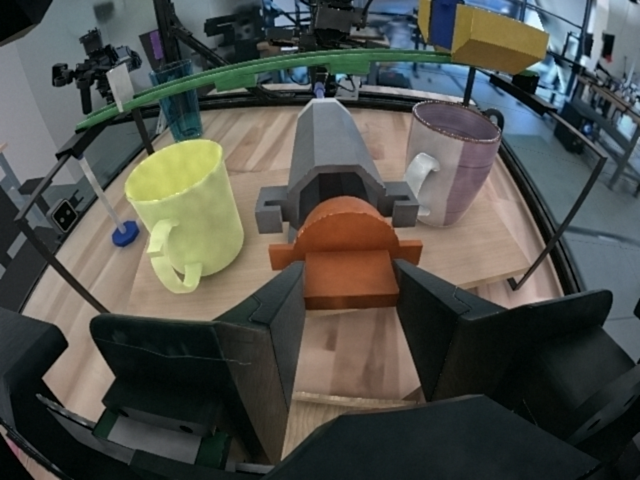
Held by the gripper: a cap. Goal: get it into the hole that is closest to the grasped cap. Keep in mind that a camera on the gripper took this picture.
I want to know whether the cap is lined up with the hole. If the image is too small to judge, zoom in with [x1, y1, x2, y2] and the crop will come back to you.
[270, 120, 500, 350]
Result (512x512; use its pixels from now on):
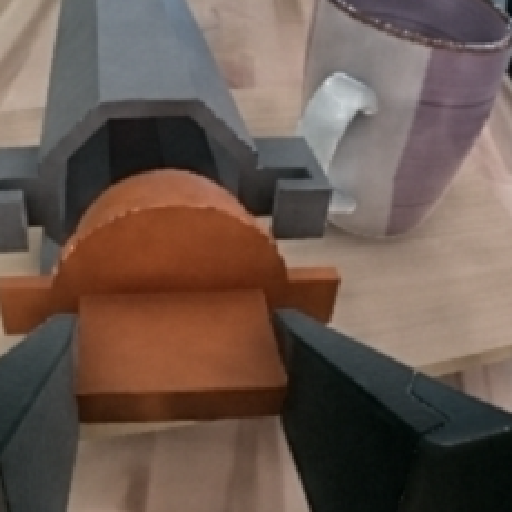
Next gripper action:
Swing the cap's rear end 3 deg to the far side, pivoting on its leading end. Shift the cap 1.6 mm left and 5.7 mm to the near side. Then slide it straight in.
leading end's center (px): (163, 242)
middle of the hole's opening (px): (149, 197)
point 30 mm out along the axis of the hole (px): (161, 287)
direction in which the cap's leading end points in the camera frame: [0.00, -0.60, 0.80]
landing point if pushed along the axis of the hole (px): (159, 216)
